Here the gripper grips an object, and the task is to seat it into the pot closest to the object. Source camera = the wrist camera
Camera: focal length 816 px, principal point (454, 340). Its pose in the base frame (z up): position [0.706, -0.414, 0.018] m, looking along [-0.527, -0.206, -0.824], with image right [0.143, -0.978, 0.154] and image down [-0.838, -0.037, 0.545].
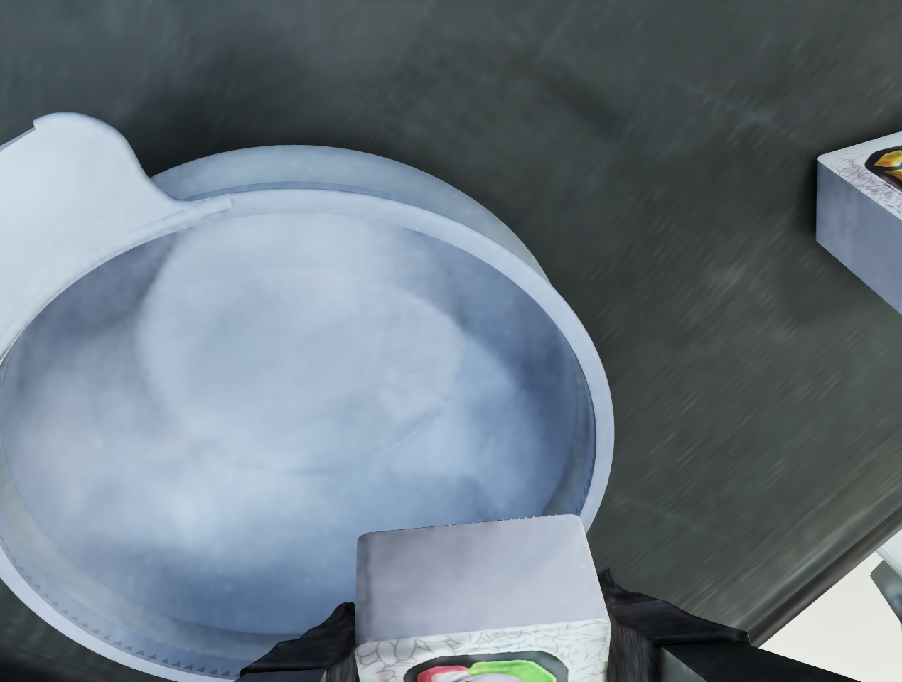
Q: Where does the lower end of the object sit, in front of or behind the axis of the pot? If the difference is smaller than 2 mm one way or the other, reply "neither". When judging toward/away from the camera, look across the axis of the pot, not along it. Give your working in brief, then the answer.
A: Leading end at (472, 591), pot at (307, 491)
Gap along the axis ≈ 17.5 mm
Pushed straight in, it lands at (457, 522)
Its miss has a component of 50.7 px away from the viewer
Scale that way ≈ 3.7 px/mm
Offset = 50.7 / 3.7 = 13.7 mm
=> behind
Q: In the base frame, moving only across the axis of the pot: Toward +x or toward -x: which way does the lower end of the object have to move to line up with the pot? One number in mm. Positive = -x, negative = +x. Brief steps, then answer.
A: Move to the right ≈ -28.2 mm, along [0.18, -0.98, 0.00]
Move away from the viewer ≈ -13.7 mm, along [-0.98, -0.18, 0.00]
x: -28.2 × 0.18 + -13.7 × -0.98 = 8.3 mm
=> -8.3
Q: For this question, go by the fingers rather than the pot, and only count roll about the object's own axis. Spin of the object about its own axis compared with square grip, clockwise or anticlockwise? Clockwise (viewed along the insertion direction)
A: anticlockwise
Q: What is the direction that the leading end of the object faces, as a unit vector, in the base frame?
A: [0.02, -0.07, -1.00]
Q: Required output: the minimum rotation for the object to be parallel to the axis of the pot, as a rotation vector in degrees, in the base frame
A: [4, 1, 0]
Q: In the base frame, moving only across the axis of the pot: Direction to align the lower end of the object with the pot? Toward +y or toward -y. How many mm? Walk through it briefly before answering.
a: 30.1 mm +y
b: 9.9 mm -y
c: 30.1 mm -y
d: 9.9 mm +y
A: Move to the right ≈ -28.2 mm, along [0.18, -0.98, 0.00]
Move away from the viewer ≈ -13.7 mm, along [-0.98, -0.18, 0.00]
y: -28.2 × -0.98 + -13.7 × -0.18 = 30.1 mm
=> a
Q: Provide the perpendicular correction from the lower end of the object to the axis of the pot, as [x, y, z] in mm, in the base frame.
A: [8.4, 30.2, 0.0]
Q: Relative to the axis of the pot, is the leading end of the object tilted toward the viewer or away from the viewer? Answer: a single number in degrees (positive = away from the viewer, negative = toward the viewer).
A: 0
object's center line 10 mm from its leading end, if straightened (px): (482, 637)
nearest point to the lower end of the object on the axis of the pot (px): (308, 563)
